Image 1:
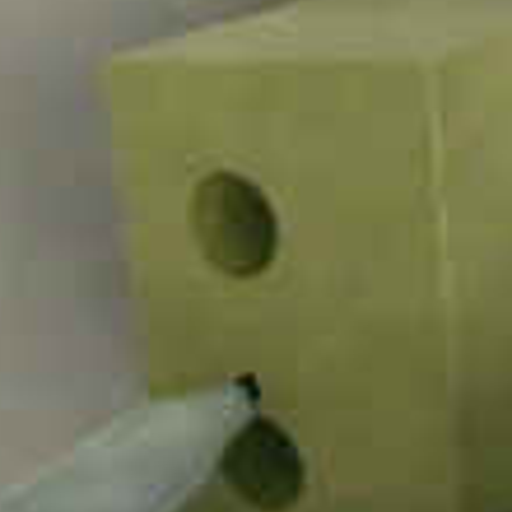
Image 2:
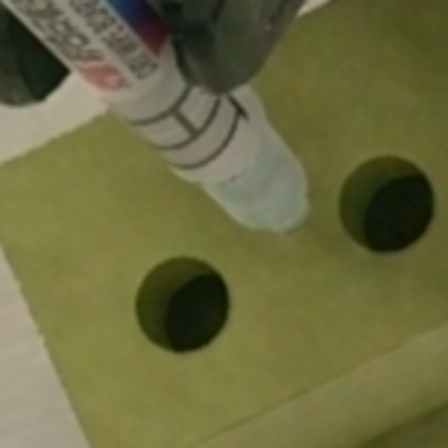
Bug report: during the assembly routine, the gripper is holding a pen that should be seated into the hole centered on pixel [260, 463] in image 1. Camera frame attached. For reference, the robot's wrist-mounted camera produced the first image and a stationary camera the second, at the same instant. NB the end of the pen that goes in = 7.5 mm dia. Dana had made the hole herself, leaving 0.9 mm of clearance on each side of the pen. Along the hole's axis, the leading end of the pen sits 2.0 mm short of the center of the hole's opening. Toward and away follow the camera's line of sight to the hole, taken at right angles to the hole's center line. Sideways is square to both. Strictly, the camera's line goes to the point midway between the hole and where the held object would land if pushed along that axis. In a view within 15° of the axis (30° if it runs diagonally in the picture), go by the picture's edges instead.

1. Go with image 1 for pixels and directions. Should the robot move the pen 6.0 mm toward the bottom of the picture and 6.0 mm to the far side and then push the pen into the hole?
Not yet. Tilt the pen's back end 4° toward the top of the picture and 3° to the far side, pivoting on its leading end. Then make that move, and slide it straight in.
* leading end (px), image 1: (254, 385)
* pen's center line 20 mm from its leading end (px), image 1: (116, 486)
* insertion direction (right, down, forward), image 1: [0.60, -0.33, 0.73]
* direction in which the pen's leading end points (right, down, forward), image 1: [0.52, -0.37, 0.77]
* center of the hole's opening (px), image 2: (386, 204)
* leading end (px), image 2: (294, 221)
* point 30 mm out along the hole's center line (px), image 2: (318, 153)
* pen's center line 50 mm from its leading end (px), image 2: (166, 80)
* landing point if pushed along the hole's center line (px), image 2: (299, 224)
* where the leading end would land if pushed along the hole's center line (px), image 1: (268, 378)
